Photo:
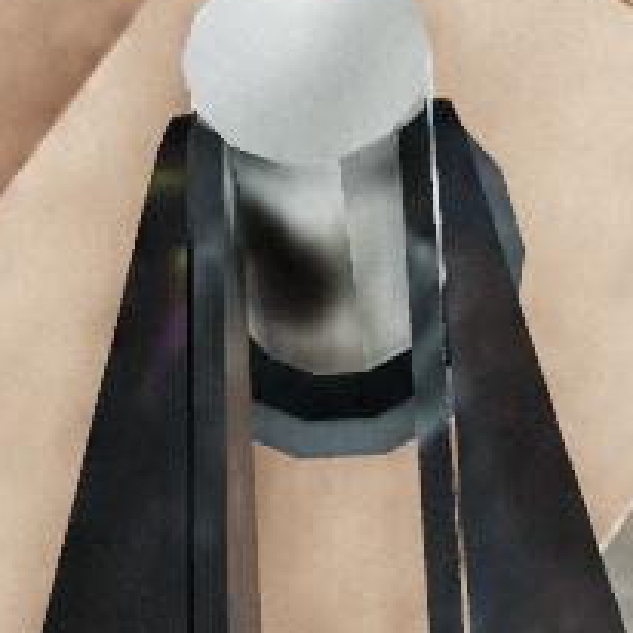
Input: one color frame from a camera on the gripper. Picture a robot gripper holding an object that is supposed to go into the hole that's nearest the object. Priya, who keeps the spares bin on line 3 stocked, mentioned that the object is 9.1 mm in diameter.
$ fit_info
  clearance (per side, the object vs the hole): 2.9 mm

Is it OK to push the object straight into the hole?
Not yet. Tilt the object's rear end 4.1° right and 21.3° toward the bottom of the picture, pivoting on its leading end. Shift the object 2 mm toward the top of the picture. Then push it straight in.
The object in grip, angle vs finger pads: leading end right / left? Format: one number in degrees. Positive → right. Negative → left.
+0.6
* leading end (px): (338, 274)
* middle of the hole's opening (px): (332, 262)
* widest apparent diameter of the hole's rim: 318 px
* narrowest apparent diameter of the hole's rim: 307 px
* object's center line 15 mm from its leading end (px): (311, 91)
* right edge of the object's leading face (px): (446, 271)
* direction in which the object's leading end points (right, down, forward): [0.02, 0.62, 0.79]
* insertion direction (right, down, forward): [-0.06, 0.29, 0.96]
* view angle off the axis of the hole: 5.7°
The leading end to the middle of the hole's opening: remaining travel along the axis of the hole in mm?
Can't tell exactly when looking along the axis: probably 12 to 26 mm. A side view would settle it.
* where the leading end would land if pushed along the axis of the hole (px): (338, 309)
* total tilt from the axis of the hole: 21.7°
